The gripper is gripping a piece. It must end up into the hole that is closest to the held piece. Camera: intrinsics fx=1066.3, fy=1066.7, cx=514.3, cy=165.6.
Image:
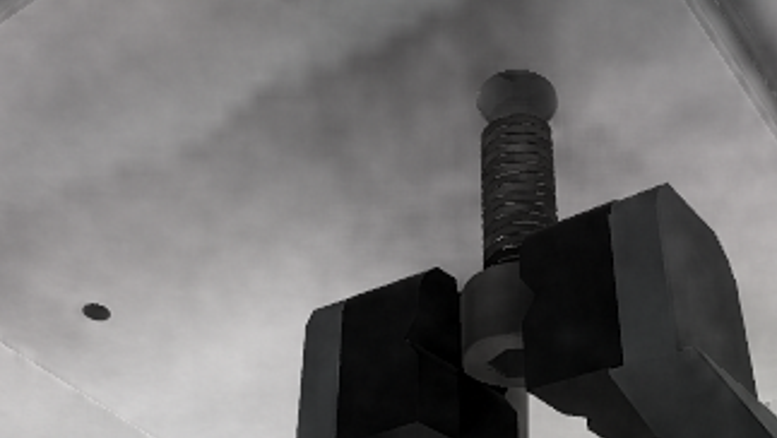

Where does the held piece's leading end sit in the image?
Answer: x=516, y=133
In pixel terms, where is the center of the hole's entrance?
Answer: x=517, y=101
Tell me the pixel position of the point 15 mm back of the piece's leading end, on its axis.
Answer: x=521, y=246
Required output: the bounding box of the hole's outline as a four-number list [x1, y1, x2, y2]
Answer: [478, 70, 557, 131]
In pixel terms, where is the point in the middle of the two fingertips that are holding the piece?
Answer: x=514, y=261
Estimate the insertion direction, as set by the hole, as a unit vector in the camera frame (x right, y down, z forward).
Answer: [0.01, -0.69, 0.72]
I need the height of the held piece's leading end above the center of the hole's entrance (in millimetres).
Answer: 1.4 mm
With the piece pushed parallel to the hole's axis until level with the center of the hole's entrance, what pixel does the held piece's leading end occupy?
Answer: x=516, y=125
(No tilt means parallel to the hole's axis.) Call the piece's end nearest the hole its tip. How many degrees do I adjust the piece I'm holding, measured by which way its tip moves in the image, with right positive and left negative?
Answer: 3°
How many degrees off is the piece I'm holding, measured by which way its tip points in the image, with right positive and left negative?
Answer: -3°
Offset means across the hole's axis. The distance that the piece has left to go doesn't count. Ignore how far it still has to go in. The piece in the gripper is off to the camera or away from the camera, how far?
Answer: Away from the camera, 3.5 mm.
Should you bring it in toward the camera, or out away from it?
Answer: In toward the camera
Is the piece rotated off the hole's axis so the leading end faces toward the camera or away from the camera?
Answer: toward
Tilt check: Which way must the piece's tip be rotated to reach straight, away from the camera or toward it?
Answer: The tip must be rotated 11° away from the camera.
